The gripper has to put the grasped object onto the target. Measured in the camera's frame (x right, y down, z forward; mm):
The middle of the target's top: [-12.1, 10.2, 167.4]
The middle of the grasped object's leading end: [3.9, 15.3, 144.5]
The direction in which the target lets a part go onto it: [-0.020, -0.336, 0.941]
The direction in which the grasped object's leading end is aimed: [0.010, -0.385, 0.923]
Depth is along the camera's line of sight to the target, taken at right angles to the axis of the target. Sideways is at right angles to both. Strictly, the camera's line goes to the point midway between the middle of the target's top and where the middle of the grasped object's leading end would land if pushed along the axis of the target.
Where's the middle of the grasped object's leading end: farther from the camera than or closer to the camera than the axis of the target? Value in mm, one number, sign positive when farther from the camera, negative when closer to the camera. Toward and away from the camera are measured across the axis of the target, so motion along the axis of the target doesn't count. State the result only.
-3

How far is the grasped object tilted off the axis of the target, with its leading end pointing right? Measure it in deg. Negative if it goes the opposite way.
2

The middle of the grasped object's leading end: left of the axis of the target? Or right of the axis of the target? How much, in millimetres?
15 mm right

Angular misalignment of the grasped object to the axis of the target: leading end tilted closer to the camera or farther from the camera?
Closer
